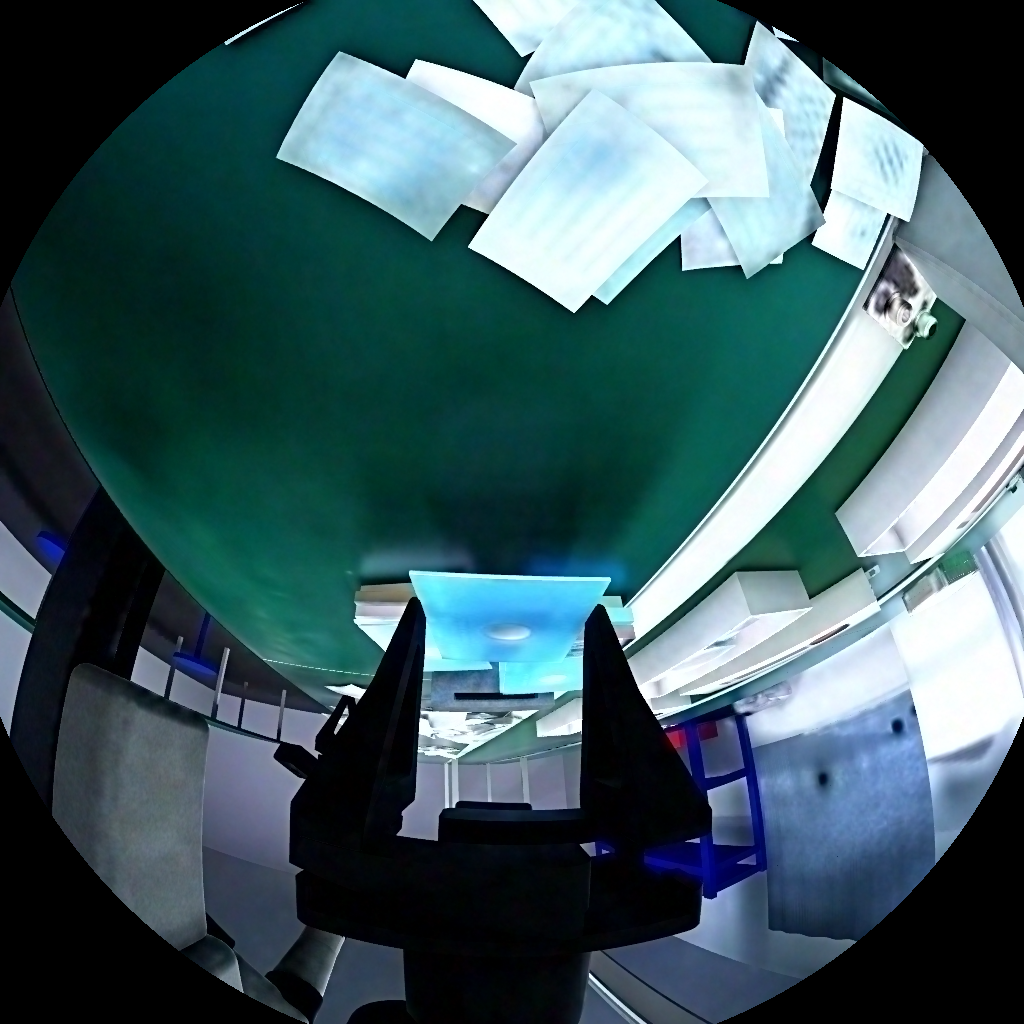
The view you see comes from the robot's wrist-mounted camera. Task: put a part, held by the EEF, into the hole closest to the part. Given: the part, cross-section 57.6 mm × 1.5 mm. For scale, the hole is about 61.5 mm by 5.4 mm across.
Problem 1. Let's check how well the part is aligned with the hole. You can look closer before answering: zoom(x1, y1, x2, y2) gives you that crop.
zoom(380, 530, 610, 760)
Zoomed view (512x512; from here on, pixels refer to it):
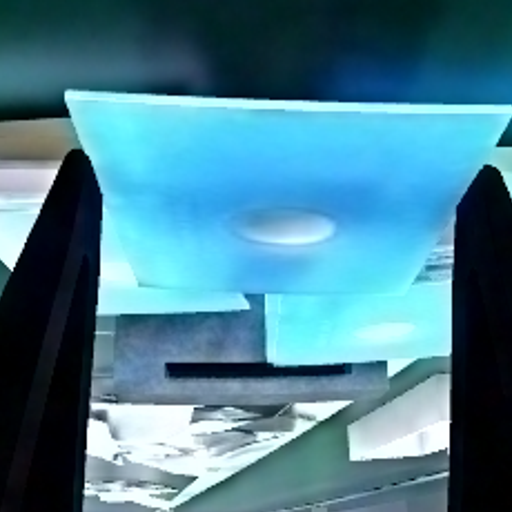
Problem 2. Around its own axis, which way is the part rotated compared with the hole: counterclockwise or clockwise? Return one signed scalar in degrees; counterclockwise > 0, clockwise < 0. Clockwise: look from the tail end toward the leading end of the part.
-3.5
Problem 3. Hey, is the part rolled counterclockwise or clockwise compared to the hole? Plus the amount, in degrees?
3.5° clockwise
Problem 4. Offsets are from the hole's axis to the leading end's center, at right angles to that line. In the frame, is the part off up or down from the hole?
down
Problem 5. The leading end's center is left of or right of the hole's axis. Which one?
left
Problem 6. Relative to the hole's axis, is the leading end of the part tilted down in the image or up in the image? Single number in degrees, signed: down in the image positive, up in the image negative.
-1.0
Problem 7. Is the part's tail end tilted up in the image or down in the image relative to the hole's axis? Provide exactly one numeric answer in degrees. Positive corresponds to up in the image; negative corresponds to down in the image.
-1.0
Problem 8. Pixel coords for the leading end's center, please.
(271, 291)
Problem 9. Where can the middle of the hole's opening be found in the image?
(258, 369)
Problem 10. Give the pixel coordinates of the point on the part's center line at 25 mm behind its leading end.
(275, 256)
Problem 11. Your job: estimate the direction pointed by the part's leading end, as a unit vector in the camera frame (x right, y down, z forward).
[-0.05, 0.62, 0.79]
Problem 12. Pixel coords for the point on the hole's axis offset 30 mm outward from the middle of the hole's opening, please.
(263, 350)
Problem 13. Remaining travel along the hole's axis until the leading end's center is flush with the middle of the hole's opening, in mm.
Unclear from nearly end-on: about 96 to 126 mm. A side view would help.
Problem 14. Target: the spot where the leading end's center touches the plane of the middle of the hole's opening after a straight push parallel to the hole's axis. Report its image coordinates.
(252, 378)
